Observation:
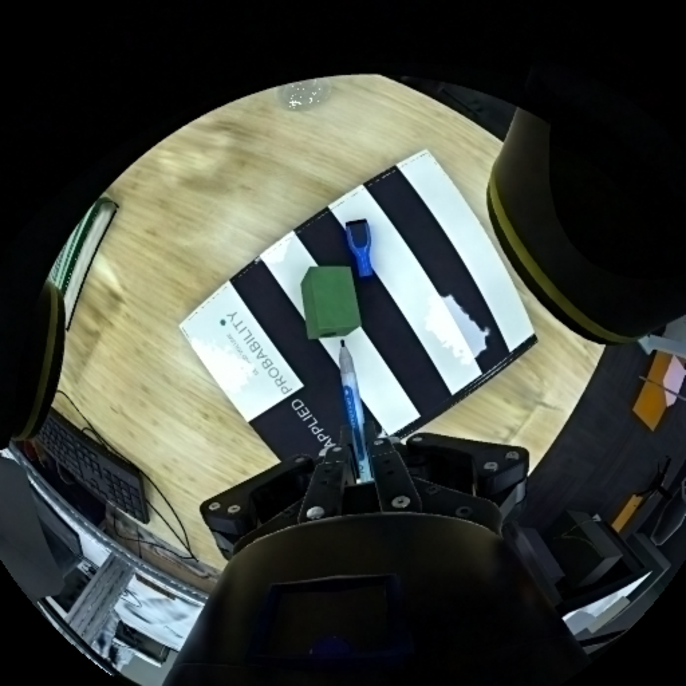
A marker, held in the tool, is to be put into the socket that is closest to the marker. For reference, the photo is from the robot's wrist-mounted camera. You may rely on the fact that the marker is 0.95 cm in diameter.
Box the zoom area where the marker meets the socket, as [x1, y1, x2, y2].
[290, 270, 430, 410]
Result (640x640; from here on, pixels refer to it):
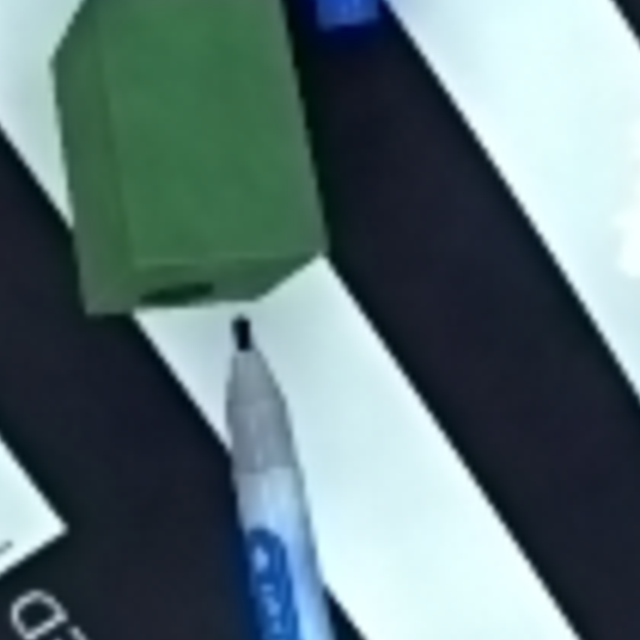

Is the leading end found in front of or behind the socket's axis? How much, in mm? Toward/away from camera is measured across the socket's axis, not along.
Unclear from this view: probably between 18.0 mm in front and 0.0 mm. A closer look or another angle would help.

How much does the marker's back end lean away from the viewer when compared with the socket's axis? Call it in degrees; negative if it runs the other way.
1

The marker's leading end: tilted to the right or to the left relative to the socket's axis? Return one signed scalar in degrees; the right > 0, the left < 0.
-1

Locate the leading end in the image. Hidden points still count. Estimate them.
[239, 316]

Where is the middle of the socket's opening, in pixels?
[177, 293]

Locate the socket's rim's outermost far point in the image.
[179, 301]

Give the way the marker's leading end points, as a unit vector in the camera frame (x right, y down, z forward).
[-0.18, -0.97, 0.16]

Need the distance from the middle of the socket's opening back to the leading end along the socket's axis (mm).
5.3 mm

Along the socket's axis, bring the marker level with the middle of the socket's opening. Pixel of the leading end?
[233, 279]

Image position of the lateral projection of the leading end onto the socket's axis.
[183, 330]
